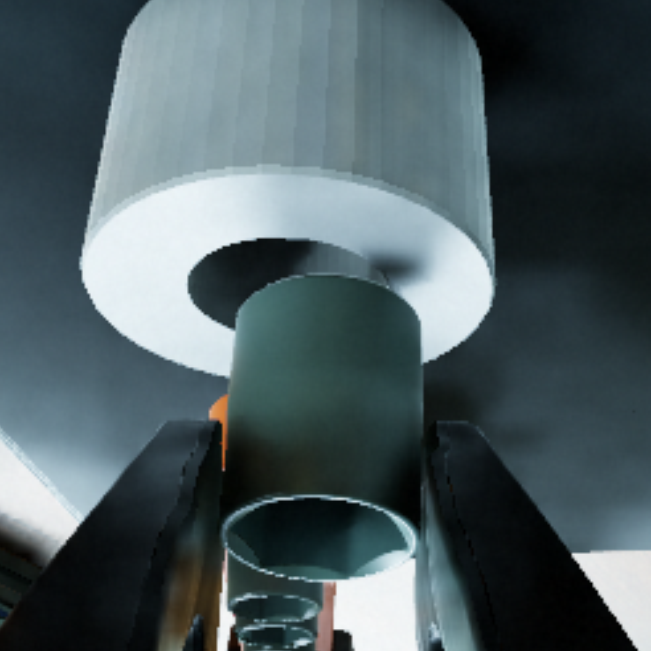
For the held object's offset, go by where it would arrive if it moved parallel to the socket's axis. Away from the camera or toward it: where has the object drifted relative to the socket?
Toward it
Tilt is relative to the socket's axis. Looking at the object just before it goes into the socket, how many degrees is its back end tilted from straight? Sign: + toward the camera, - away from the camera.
+4°
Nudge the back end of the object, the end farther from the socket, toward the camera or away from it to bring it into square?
Away from it
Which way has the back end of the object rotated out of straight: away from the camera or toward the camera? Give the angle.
Toward the camera, 4°
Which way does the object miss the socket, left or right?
right
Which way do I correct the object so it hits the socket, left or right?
left
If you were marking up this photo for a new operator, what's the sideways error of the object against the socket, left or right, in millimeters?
Right, 4 mm
